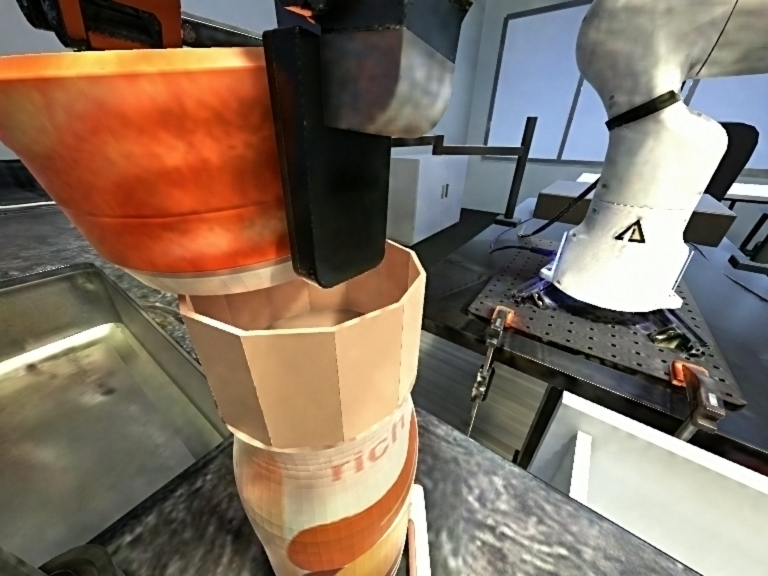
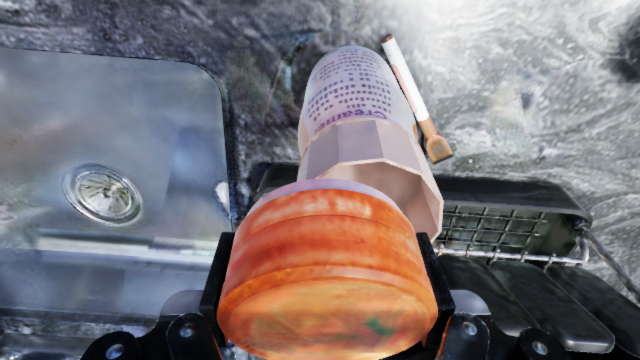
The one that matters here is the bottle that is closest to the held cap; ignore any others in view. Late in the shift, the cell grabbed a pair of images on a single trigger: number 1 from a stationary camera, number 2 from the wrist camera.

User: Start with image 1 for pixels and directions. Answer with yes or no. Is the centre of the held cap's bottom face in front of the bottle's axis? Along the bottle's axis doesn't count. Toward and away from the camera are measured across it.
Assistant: No
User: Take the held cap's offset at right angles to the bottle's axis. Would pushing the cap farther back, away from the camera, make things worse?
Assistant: Yes
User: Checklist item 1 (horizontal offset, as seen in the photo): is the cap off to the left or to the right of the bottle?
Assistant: Left
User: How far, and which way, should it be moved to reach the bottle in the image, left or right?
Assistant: 11.2 mm right
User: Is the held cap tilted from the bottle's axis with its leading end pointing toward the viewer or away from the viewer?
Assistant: Away
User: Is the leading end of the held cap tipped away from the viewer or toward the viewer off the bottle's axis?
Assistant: Away
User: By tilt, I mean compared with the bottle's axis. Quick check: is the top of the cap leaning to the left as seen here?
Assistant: Yes.
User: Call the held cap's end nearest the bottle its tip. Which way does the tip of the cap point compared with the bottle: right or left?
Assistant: Right
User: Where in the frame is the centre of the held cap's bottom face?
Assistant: [264, 224]
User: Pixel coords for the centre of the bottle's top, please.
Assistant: [311, 264]
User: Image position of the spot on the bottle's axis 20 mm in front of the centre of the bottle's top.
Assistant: [302, 191]
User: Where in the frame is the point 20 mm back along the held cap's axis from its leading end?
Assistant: [239, 152]
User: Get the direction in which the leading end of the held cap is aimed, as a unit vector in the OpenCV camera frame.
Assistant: [0.04, 0.78, 0.62]
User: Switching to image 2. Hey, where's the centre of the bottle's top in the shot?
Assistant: [366, 222]
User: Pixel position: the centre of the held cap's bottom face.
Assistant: [324, 236]
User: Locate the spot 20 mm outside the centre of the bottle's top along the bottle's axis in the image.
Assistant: [370, 257]
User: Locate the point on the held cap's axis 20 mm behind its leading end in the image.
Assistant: [325, 280]
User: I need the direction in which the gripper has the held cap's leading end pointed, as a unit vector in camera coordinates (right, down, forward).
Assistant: [-0.02, -0.70, 0.72]
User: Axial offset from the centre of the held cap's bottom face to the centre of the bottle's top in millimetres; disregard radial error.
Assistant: 8.6 mm
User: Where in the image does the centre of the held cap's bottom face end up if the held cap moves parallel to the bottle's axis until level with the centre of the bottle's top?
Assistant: [324, 222]
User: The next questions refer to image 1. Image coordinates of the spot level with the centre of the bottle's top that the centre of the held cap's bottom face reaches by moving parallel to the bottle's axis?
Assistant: [269, 251]
